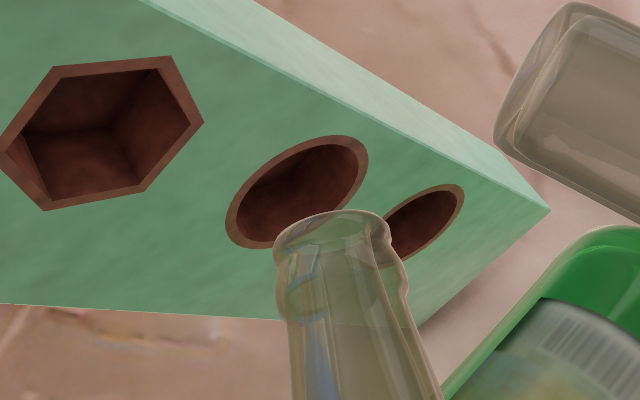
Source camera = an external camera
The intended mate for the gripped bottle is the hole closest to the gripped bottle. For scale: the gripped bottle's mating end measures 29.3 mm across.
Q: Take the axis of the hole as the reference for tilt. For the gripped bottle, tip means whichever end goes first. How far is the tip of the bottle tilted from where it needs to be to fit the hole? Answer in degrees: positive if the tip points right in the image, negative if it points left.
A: +20°
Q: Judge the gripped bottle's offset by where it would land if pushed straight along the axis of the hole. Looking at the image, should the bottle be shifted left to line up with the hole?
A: Yes
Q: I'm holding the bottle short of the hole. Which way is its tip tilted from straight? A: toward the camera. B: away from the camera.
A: A
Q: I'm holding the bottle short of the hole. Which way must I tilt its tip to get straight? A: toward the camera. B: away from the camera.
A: B
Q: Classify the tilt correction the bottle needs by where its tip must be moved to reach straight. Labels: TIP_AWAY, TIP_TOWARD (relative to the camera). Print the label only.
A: TIP_AWAY
